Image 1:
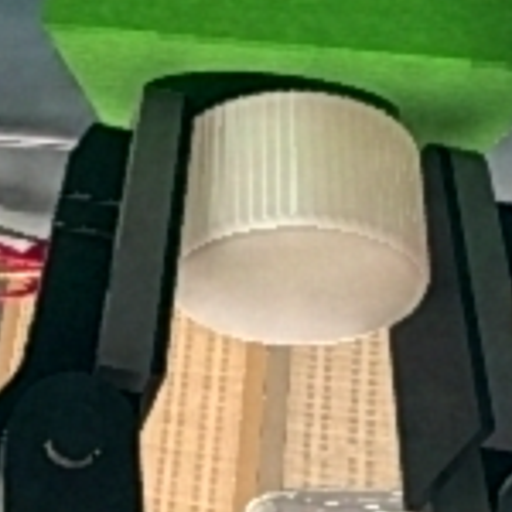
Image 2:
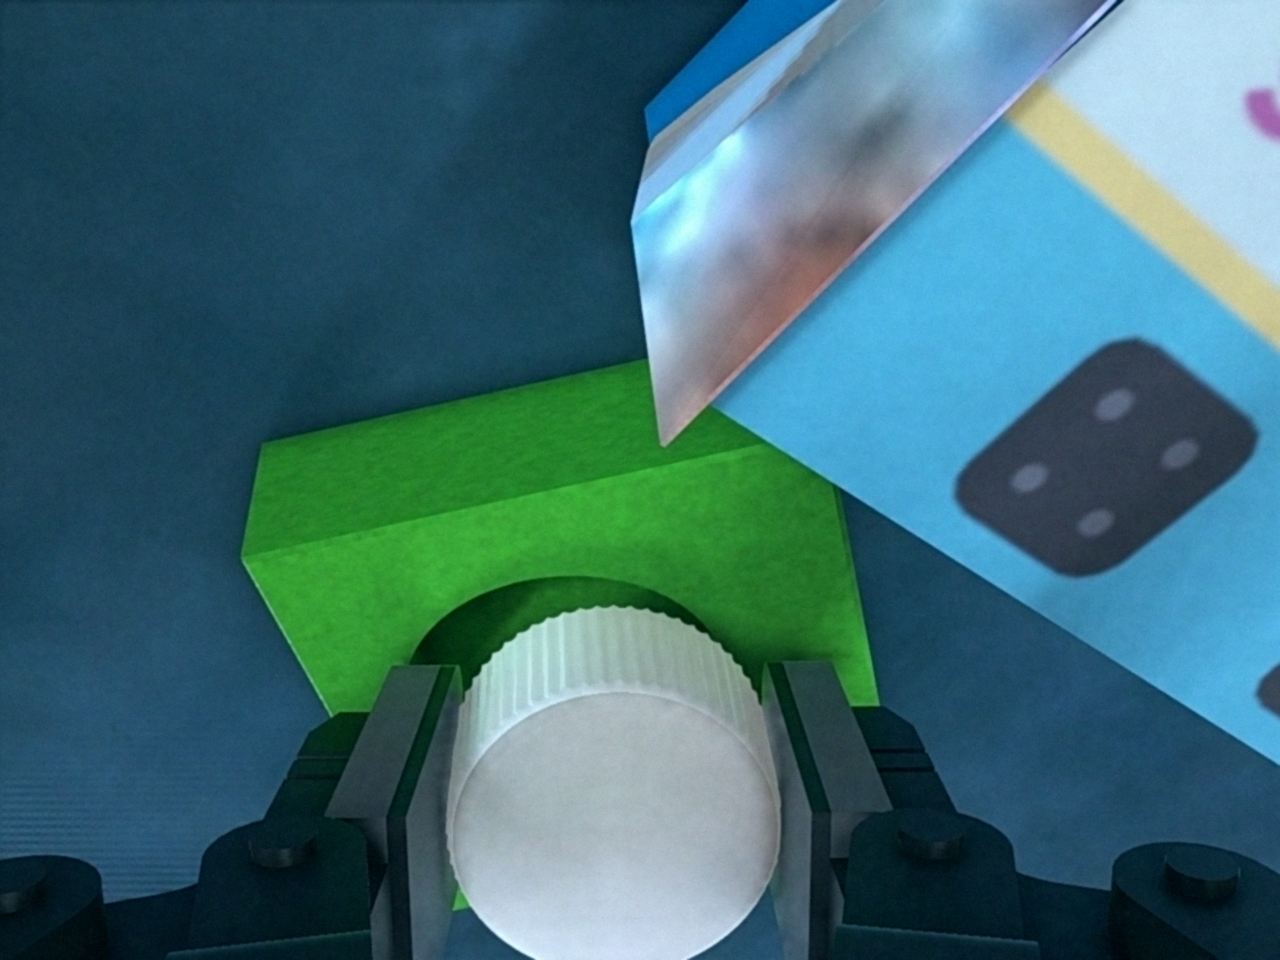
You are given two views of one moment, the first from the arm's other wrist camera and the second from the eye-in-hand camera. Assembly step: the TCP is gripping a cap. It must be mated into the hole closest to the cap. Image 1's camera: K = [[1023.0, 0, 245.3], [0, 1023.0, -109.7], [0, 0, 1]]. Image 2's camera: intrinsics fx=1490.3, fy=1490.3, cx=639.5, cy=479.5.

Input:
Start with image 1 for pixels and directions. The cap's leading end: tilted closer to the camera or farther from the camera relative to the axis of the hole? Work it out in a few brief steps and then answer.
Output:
If it were straight, the cap would be seen about 80° from end-on
It's seen about 58° from end-on
Its back end leans 80 - 58 = 22° closer to the camera, so its leading end points farther from the camera
Answer: Farther

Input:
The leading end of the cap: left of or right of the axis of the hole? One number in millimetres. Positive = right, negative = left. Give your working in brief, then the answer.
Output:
Leading end at (293, 162), hole at (269, 106)
Gap along the axis ≈ 6.5 mm
Pushed straight in, it lands at (297, 113)
Its miss has a component of 27.7 px right
Scale that way ≈ 7.54 px/mm
Offset = 27.7 / 7.54 = 3.7 mm
Answer: 3.7

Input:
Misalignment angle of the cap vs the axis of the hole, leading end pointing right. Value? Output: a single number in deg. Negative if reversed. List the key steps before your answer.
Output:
Leading end at (293, 162)
10 mm back along its center line: (294, 233)
If it were straight, that would be at (287, 242)
The difference has a component of 5.8 px right
At about 7.97 px/mm, that's 5.8 / 7.97 = 0.7 mm
Its back end leans asin(0.7 / 10) = 4° that way, so its leading end points left
Answer: -4

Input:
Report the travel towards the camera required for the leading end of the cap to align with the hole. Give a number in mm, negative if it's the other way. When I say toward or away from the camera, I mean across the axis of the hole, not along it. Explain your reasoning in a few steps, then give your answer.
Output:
Image 1: leading end at (293, 162), hole at (269, 106)
Image 2: leading end at (610, 748), hole at (566, 689)
Let g be the gap along the axis, d the offset away from image 1's camera, and s the offset to the right in image 1
s ≈ 3.7 mm
In image 1 it looks 7.0 mm out along the axis: 0.97 g + 0.22 d = 7.0
In image 2 it looks 6.3 mm out along the axis: 0.75 g + 0.64 d - 0.15 s = 6.3
Solving: g = 6.5 mm, d = 3.1 mm
Answer: 3.1
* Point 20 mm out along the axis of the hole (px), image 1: (256, 266)
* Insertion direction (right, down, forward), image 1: [0.09, -0.90, 0.42]
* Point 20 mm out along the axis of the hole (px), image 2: (573, 847)
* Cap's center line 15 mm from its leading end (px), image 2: (615, 825)
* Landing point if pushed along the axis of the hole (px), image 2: (607, 700)
